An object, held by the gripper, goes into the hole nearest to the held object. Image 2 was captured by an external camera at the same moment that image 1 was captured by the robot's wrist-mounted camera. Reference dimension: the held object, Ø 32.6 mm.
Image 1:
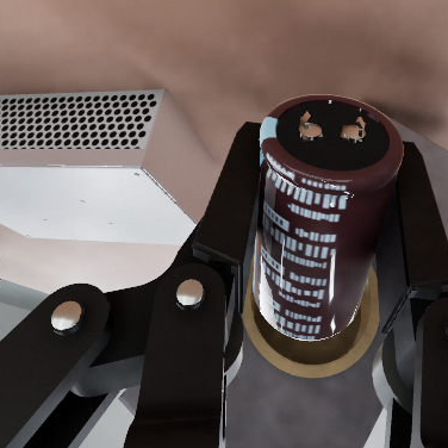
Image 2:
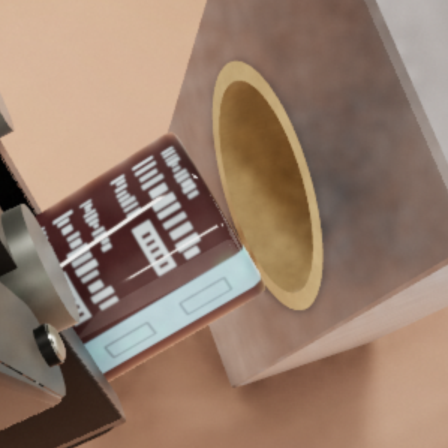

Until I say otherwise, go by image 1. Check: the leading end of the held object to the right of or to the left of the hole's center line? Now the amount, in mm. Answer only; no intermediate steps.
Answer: 1.8 mm left
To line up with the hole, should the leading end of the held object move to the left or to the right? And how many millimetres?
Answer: 1.8 mm right
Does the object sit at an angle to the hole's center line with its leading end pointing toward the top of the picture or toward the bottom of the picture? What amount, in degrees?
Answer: 21 degrees down
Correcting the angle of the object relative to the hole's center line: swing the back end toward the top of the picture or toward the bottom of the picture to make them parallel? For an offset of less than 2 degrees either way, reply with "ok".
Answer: down
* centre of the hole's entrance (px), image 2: (261, 189)
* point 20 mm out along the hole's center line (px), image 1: (314, 279)
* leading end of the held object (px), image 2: (221, 209)
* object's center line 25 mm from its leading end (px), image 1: (315, 234)
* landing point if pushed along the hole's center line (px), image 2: (266, 195)
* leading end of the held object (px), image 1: (306, 288)
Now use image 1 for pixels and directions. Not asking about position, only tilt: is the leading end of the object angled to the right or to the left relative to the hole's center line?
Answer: left
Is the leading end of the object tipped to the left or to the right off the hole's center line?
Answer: left
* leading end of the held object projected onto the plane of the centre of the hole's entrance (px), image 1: (305, 294)
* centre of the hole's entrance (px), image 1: (310, 294)
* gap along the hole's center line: 8.4 mm
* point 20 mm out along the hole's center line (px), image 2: (155, 223)
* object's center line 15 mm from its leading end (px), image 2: (147, 253)
